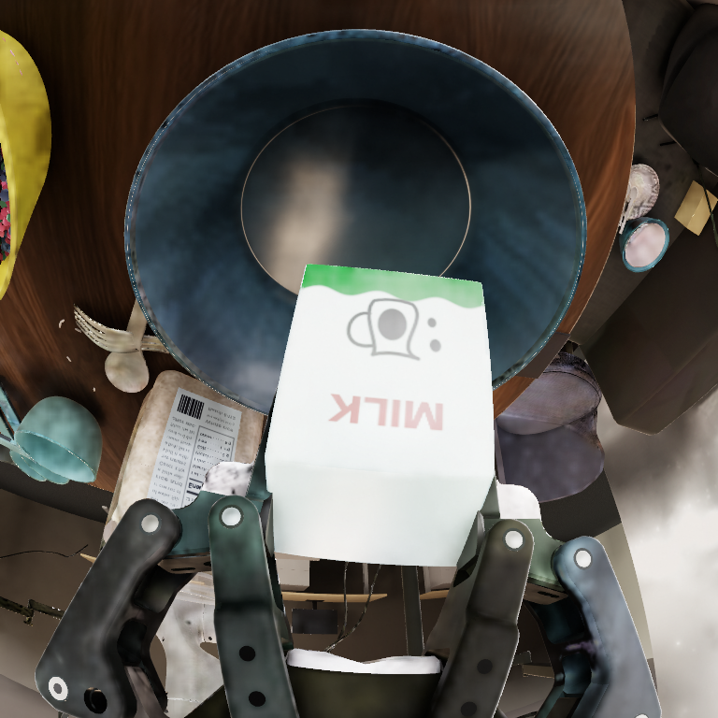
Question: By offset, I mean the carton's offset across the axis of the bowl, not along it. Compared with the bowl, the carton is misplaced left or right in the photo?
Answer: Right

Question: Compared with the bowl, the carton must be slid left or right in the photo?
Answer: Left

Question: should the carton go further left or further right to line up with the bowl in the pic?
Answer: further left

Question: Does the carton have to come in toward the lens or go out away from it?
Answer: in

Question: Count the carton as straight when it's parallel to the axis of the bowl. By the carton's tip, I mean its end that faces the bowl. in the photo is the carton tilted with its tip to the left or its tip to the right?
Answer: right

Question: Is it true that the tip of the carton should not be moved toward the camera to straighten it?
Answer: Yes

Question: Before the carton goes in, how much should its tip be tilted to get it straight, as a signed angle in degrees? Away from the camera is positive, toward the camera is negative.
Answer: +16.0°

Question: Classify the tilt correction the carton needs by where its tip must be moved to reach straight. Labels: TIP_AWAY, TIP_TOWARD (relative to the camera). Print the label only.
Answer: TIP_AWAY
